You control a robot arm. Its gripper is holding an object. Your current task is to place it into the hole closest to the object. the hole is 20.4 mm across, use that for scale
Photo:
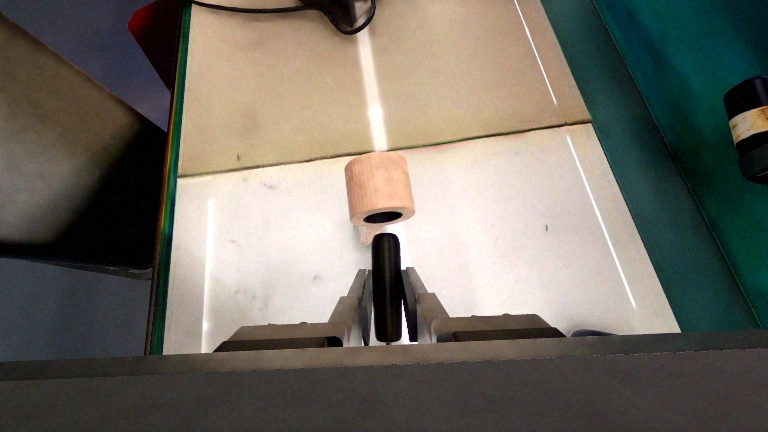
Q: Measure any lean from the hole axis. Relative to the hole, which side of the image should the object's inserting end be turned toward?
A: Left

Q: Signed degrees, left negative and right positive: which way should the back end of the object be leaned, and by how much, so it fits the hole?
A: +6°

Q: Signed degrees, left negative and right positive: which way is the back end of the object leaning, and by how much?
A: -6°
